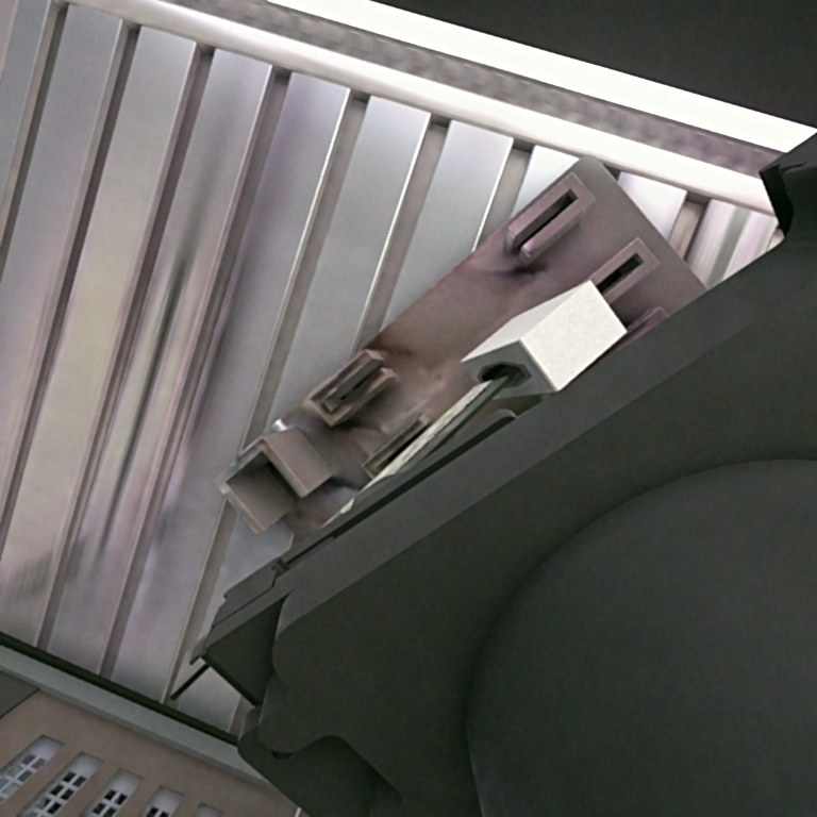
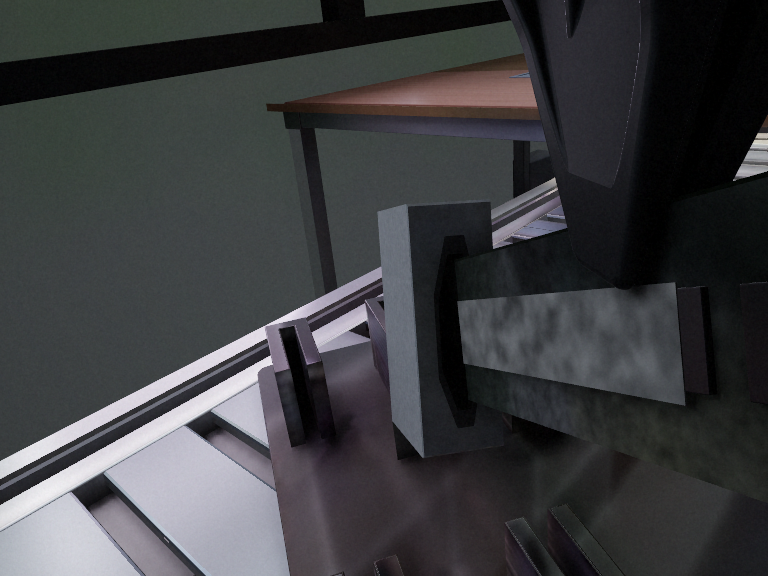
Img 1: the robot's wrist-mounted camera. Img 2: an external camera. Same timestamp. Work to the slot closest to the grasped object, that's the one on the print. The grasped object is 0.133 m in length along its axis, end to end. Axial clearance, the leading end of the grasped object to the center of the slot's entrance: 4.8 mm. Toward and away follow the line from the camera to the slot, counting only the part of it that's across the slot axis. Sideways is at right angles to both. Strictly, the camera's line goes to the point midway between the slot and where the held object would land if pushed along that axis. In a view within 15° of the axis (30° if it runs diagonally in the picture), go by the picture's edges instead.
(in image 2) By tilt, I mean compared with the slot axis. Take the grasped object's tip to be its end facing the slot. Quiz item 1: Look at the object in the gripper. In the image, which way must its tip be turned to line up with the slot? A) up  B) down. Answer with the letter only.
A
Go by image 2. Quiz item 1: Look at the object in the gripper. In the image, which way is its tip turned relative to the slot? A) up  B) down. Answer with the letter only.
B
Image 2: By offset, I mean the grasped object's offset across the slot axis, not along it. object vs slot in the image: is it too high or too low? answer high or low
high
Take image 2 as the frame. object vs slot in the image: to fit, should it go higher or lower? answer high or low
low
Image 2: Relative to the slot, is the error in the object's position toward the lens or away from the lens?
Toward the lens
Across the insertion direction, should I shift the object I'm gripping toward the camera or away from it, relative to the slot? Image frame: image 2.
I should shift it away from the camera.
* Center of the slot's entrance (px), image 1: (500, 375)
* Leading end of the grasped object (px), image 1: (492, 382)
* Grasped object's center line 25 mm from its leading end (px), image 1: (444, 427)
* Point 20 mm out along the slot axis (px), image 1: (460, 410)
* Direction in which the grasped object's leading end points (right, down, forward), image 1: [0.71, -0.64, 0.29]
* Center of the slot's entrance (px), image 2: (458, 332)
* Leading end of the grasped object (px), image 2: (464, 329)
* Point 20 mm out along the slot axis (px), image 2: (493, 346)
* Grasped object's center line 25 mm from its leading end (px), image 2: (514, 331)
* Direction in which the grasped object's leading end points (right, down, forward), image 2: [-0.24, 0.05, 0.97]
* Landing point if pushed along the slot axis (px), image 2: (457, 326)
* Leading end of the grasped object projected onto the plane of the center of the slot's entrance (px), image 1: (501, 374)
